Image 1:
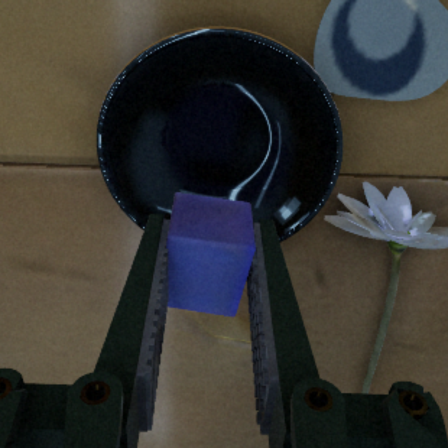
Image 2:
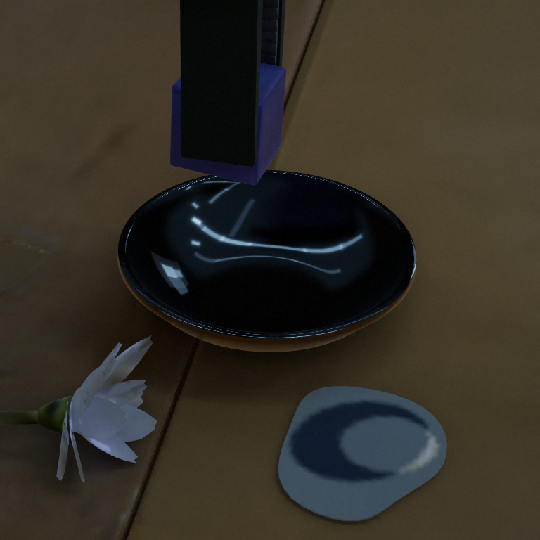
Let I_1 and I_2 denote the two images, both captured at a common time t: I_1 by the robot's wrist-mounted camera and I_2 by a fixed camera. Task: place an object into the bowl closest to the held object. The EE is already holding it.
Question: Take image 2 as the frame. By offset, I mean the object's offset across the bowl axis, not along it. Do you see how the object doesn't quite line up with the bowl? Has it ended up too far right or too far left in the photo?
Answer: It's ended up too far left.

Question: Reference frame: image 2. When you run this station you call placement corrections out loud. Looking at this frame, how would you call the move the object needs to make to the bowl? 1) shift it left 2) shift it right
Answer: 2

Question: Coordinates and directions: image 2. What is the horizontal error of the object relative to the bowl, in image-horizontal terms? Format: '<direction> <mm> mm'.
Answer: left 14.8 mm

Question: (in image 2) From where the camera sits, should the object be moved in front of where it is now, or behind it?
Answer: in front

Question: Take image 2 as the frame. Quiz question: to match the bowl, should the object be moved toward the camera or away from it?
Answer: Toward it
